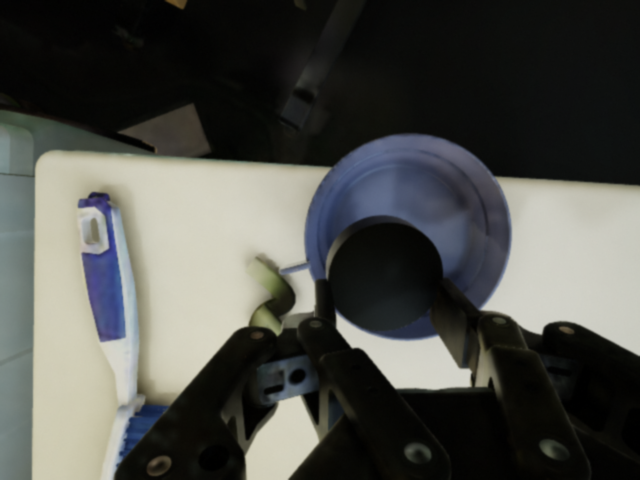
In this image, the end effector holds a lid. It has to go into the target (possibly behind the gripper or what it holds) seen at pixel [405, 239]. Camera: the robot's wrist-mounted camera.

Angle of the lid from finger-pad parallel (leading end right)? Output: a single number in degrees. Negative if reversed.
-1
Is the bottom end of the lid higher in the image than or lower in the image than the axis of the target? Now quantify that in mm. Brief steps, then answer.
Leading end at (379, 267), target at (405, 239)
Gap along the axis ≈ 24.9 mm
Pushed straight in, it lands at (377, 259)
Its miss has a component of 20.0 px down in the image
Scale that way ≈ 1.91 px/mm
Offset = 20.0 / 1.91 = 10.5 mm
So: 10.5 mm lower
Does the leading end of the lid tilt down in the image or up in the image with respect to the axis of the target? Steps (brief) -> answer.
Leading end at (379, 267)
10 mm back along its center line: (383, 275)
If it were straight, that would be at (379, 271)
The difference has a component of 4.2 px down in the image
At about 2.28 px/mm, that's 4.2 / 2.28 = 1.8 mm
Its back end leans asin(1.8 / 10) = 10° that way, so its leading end points up in the image
So: Up
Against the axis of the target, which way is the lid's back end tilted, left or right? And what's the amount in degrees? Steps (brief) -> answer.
Leading end at (379, 267)
10 mm back along its center line: (383, 275)
If it were straight, that would be at (379, 271)
The difference has a component of 3.9 px right
At about 2.34 px/mm, that's 3.9 / 2.34 = 1.7 mm
Its back end leans asin(1.7 / 10) = 10° that way, so its leading end points left
So: 10° right
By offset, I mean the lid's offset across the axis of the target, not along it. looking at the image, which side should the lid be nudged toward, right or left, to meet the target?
right
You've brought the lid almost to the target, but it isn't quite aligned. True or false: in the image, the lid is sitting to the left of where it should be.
True
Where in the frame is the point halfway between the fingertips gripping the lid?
(380, 296)
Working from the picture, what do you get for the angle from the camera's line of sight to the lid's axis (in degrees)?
23
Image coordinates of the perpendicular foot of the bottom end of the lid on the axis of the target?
(410, 245)
